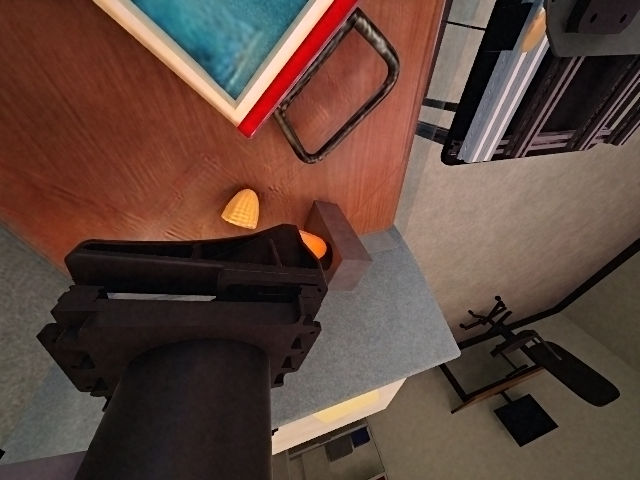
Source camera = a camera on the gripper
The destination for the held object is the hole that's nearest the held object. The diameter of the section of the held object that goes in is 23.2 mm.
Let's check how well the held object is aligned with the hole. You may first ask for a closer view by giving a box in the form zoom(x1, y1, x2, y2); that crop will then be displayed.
zoom(280, 200, 380, 300)
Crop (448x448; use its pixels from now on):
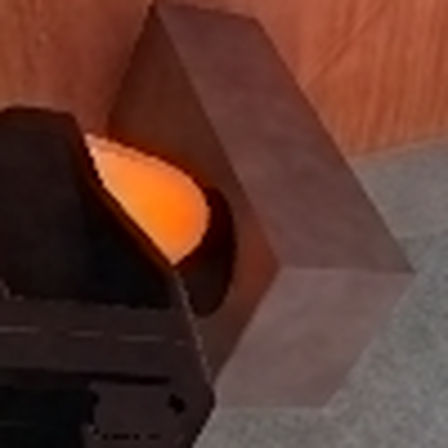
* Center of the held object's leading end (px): (203, 216)
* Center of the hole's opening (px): (204, 251)
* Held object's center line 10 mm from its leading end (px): (161, 215)
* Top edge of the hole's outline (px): (208, 186)
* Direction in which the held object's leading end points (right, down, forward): [0.89, 0.04, 0.46]
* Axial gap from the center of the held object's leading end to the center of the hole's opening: 2.7 mm
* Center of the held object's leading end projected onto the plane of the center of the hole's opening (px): (214, 217)
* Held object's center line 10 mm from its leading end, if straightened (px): (161, 213)
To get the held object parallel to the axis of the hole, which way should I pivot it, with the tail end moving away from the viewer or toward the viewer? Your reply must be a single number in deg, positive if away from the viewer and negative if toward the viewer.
2.2
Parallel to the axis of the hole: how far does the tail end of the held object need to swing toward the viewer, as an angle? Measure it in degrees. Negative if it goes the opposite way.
-2.2
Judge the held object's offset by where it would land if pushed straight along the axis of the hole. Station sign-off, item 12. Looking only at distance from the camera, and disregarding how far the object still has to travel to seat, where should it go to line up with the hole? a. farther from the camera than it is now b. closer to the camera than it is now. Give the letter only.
a
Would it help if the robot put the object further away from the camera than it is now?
Yes
